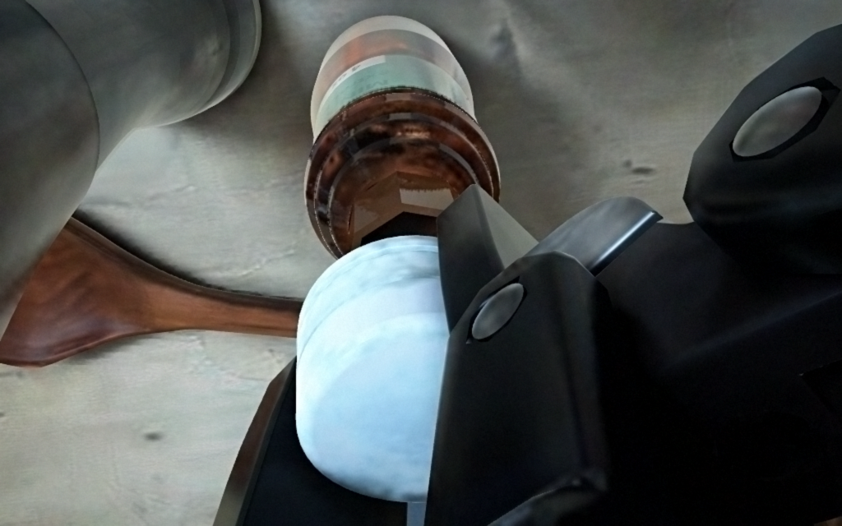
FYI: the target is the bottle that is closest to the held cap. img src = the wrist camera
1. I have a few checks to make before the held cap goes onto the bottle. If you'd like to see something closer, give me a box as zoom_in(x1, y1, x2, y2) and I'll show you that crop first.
zoom_in(110, 56, 580, 526)
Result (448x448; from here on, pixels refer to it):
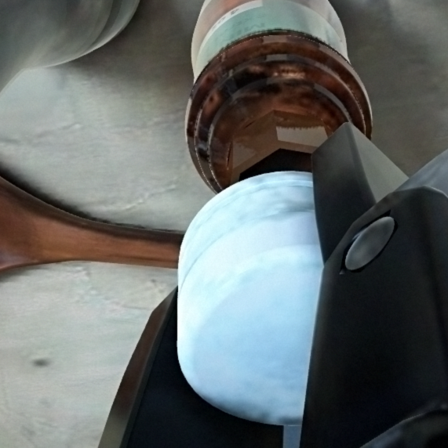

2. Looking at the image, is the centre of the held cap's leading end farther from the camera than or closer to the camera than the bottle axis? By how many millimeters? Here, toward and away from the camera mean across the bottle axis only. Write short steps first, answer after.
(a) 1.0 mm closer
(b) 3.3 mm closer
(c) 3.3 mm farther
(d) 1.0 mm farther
Leading end at (284,261), bottle at (291,203)
Gap along the axis ≈ 24.0 mm
Pushed straight on, it lands at (275,188)
Its miss has a component of 16.7 px closer to the camera
Scale that way ≈ 5.02 px/mm
Offset = 16.7 / 5.02 = 3.3 mm
So: b

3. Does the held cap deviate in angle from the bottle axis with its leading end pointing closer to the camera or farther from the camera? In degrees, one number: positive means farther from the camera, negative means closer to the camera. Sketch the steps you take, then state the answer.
If it were straight, the held cap would be seen about 33° from end-on
It's seen about 34° from end-on
Its back end leans 34 - 33 = 1° farther from the camera, so its leading end points closer to the camera
So: -1

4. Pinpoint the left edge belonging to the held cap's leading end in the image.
(180,278)

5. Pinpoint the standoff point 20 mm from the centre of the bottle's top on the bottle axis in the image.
(301,263)

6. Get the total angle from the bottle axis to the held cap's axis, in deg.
2
